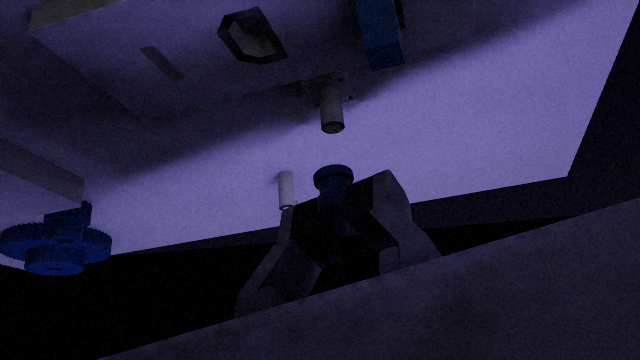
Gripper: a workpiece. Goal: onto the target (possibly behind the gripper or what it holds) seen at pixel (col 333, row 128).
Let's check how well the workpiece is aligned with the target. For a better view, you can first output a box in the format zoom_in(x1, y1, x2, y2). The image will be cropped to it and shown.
zoom_in(240, 120, 400, 280)
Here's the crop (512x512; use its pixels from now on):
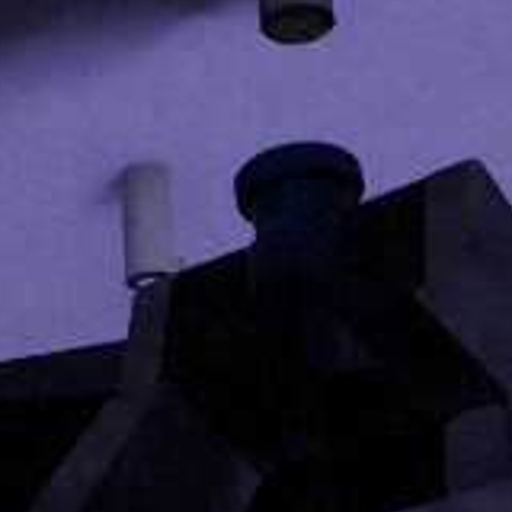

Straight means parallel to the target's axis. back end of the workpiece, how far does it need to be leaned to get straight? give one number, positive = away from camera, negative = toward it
+7°
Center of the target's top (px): [297, 27]
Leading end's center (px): [297, 174]
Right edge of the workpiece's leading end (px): [361, 165]
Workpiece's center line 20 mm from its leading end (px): [322, 343]
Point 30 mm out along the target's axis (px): [322, 279]
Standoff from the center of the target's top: 17.8 mm
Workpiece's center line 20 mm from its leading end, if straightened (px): [314, 353]
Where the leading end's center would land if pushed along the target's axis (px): [283, 28]
